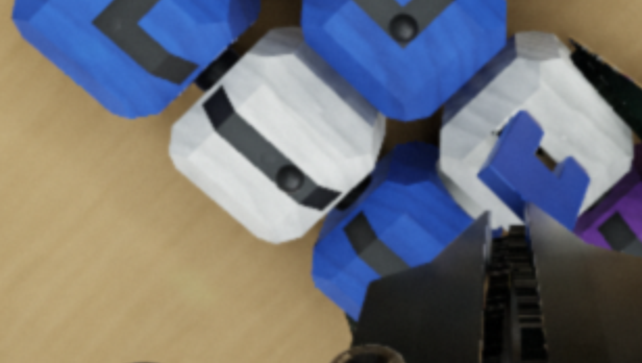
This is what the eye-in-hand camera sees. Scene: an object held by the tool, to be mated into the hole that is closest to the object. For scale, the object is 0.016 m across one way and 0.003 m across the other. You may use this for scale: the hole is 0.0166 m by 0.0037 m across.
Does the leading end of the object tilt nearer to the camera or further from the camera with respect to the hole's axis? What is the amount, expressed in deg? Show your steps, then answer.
Leading end at [553, 141]
20 mm back along its center line: [526, 202]
If it were straight, that would be at [562, 188]
The difference has a component of 9.5 px further from the camera
At about 6.57 px/mm, that's 9.5 / 6.57 = 1.4 mm
Its tail end leans asin(1.4 / 20) = 4° that way, so its leading end points nearer to the camera
Answer: nearer, 4 degrees
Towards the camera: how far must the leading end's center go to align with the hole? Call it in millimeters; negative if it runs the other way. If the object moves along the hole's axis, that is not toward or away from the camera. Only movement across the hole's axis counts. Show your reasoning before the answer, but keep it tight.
Leading end at [553, 141], hole at [538, 160]
Gap along the axis ≈ 8.1 mm
Pushed straight in, it lands at [550, 125]
Its miss has a component of 32.1 px nearer to the camera
Scale that way ≈ 5.54 px/mm
Offset = 32.1 / 5.54 = 5.8 mm
Answer: -5.8
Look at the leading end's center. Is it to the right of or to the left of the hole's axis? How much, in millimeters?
right, 3.0 mm
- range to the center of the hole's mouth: 16.2 cm
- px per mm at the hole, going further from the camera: 5.5
